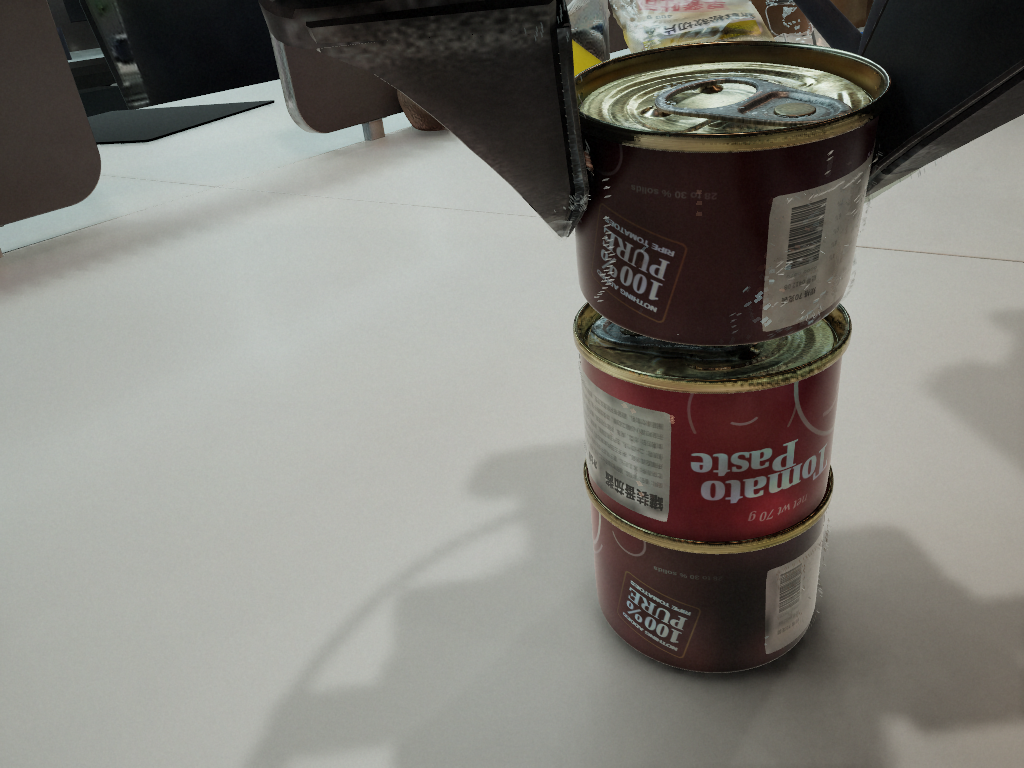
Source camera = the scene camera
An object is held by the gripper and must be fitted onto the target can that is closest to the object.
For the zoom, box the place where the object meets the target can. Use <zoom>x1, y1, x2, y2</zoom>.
<zoom>480, 0, 990, 510</zoom>
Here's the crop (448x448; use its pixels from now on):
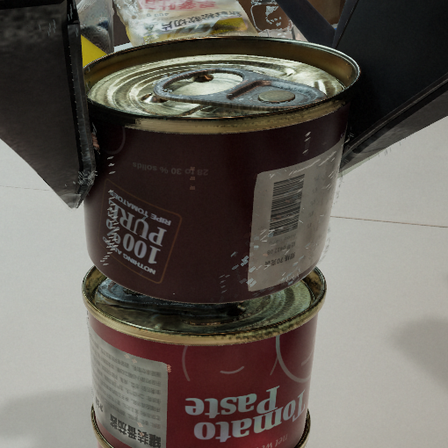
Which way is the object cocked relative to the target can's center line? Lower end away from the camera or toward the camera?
Away
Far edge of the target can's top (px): [199, 235]
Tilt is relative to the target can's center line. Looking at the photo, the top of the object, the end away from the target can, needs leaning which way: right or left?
left
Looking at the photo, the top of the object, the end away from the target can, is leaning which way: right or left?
right
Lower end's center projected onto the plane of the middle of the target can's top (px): [201, 272]
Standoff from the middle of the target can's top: 7 mm
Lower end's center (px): [202, 246]
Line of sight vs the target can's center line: 66°
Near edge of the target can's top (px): [197, 334]
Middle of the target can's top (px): [199, 277]
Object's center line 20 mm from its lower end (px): [207, 163]
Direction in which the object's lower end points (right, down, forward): [0.10, 0.80, 0.59]
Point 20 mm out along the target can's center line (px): [200, 193]
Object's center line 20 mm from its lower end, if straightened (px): [204, 159]
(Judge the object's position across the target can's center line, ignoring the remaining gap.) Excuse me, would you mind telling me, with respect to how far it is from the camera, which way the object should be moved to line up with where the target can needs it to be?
Nearer the camera
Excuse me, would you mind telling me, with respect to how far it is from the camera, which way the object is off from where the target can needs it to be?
Too far from the camera
